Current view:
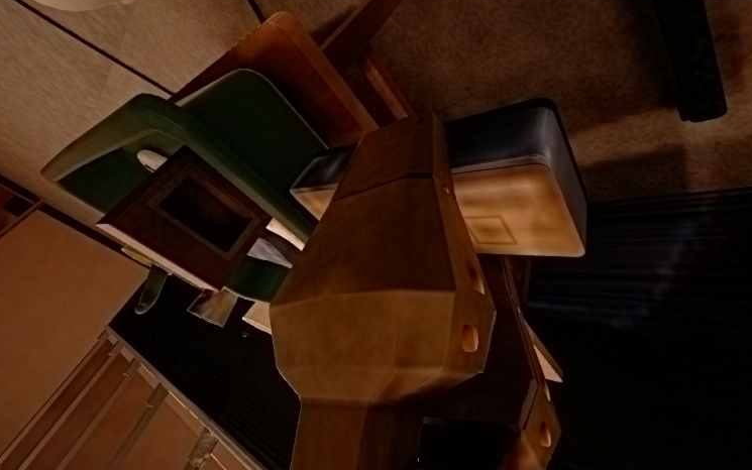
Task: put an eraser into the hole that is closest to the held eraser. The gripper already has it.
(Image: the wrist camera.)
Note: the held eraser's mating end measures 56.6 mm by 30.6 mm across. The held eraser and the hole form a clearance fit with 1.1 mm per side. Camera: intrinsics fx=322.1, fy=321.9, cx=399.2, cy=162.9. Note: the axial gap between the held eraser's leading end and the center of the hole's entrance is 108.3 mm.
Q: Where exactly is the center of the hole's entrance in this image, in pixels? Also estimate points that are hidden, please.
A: (210, 212)

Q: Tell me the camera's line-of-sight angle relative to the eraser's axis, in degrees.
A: 39.1

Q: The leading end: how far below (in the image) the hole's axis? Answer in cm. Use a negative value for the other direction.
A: 0.0

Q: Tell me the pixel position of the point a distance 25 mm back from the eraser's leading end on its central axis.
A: (360, 199)

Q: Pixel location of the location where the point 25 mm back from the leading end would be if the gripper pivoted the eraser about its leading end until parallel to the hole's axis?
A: (361, 199)

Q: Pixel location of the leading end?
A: (332, 201)

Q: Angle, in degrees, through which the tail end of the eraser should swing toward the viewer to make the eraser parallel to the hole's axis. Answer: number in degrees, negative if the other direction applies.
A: -1.2

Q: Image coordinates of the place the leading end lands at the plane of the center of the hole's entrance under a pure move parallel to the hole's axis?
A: (243, 209)

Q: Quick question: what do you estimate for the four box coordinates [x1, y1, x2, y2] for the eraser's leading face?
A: [286, 152, 368, 248]

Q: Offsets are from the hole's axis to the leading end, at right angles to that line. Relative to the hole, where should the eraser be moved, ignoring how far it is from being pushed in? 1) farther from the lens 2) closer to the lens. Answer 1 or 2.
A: 2

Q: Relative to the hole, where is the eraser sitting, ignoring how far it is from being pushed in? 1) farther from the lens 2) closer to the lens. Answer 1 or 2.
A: 1

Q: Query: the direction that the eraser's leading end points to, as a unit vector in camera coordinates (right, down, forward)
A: [-0.77, 0.13, 0.62]
